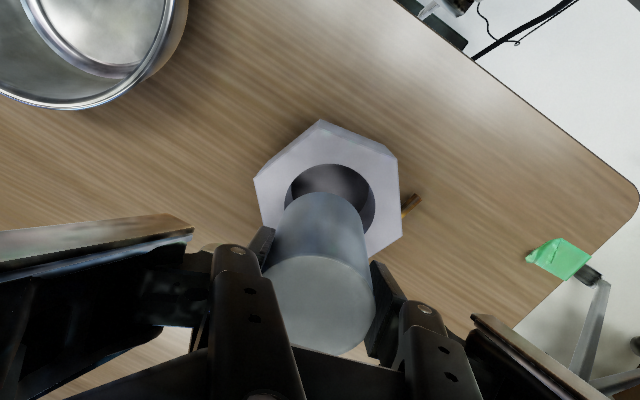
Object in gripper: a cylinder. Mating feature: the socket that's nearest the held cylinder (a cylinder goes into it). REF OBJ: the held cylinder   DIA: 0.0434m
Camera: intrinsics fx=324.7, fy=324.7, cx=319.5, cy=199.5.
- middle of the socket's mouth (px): (329, 208)
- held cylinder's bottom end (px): (320, 231)
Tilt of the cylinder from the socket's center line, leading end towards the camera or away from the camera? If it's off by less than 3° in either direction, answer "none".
none
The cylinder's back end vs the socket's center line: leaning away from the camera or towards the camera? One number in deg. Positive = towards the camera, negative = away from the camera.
-1
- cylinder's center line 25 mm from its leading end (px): (318, 255)
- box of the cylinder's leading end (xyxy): [279, 191, 362, 267]
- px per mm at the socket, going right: 1.9
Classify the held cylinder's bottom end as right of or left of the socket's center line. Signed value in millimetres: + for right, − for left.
-4.1
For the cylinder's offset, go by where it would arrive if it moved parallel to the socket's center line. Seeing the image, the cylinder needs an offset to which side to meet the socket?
The right
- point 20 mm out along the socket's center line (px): (329, 223)
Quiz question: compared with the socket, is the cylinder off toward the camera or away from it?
Away from it
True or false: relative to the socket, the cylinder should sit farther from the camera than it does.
False
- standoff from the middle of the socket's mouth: 4.2 mm
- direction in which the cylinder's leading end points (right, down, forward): [0.05, -0.35, 0.93]
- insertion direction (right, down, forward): [0.03, -0.33, 0.94]
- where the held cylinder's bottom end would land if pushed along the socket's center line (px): (321, 227)
